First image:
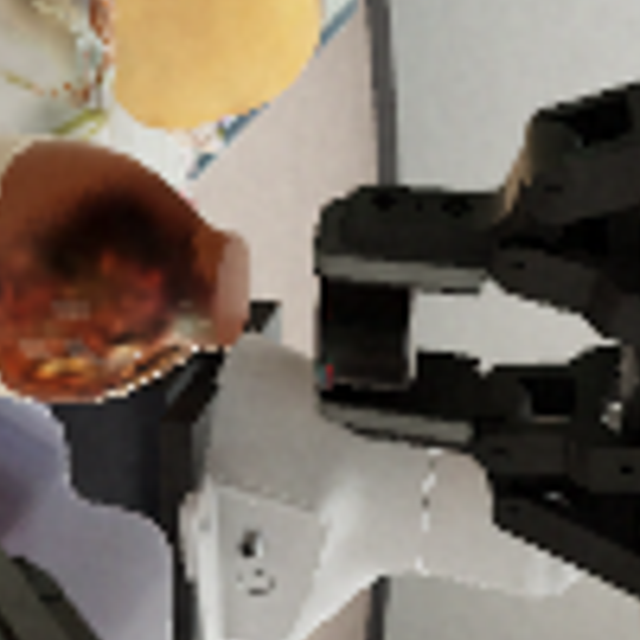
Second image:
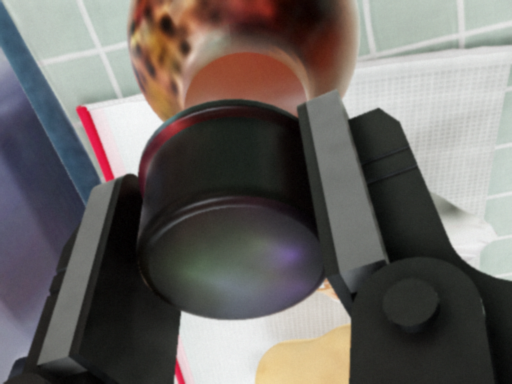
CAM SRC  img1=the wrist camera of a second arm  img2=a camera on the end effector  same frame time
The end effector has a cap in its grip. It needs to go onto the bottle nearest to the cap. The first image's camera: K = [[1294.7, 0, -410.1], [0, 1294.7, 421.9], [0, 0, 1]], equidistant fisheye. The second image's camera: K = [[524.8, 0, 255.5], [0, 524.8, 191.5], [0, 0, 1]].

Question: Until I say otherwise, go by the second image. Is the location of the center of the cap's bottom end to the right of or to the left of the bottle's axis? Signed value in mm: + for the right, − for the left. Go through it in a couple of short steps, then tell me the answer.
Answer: Leading end at x=233, y=177, bottle at x=246, y=112
Gap along the axis ≈ 22.0 mm
Pushed straight on, it lands at x=234, y=119
Its miss has a component of 11.9 px to the left
Scale that way ≈ 4.69 px/mm
Offset = 11.9 / 4.69 = 2.5 mm
Answer: -2.5

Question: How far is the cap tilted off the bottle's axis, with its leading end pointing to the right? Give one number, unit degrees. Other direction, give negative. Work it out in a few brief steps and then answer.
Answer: Leading end at x=233, y=177
20 mm back along its center line: x=236, y=263
If it were straight, that would be at x=233, y=252
The difference has a component of 3.5 px to the right
At about 6.64 px/mm, that's 3.5 / 6.64 = 0.5 mm
Its tail end leans asin(0.5 / 20) = 1° that way, so its leading end points to the left
Answer: -1

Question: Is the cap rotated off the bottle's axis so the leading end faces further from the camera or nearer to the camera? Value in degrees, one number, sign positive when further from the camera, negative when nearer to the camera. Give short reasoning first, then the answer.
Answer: Leading end at x=233, y=177
20 mm back along its center line: x=236, y=263
If it were straight, that would be at x=233, y=252
The difference has a component of 12.3 px further from the camera
At about 4.9 px/mm, that's 12.3 / 4.9 = 2.5 mm
Its tail end leans asin(2.5 / 20) = 7° that way, so its leading end points nearer to the camera
Answer: -7

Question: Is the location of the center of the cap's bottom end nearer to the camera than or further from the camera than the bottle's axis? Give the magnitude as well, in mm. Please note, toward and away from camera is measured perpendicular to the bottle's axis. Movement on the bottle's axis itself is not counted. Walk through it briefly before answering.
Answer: The second image: leading end at x=233, y=177, bottle at x=246, y=112
The first image: leading end at x=325, y=312, bottle at x=234, y=291
Let g be the gap along the axis, d the offset away from the second image's camera, and s the offset to the right in the second image
s ≈ -2.5 mm
In the second image it looks 11.5 mm out along the axis: 0.45 g + 0.89 d + 0.02 s = 11.5
In the first image it looks 21.6 mm out along the axis: 0.95 g + 0.31 d - 0.07 s = 21.6
Solving: g = 21.9 mm, d = 1.9 mm
Answer: Further, 1.9 mm
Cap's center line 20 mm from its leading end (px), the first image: x=411, y=320
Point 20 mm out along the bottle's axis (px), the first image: x=315, y=301
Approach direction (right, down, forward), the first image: [-0.68, -0.16, 0.72]
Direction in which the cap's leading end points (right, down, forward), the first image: [-0.76, -0.10, 0.64]
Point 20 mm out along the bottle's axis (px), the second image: x=247, y=162
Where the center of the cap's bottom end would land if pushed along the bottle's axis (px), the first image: x=236, y=300

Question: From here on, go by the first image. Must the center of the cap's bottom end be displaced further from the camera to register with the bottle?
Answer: No

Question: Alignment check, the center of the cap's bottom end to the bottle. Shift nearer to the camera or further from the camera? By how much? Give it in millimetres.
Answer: Nearer, 2.3 mm

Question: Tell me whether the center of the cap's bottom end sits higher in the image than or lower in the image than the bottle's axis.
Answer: Lower

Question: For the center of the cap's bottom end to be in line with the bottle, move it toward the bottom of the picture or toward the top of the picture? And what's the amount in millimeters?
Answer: Up, 2.1 mm
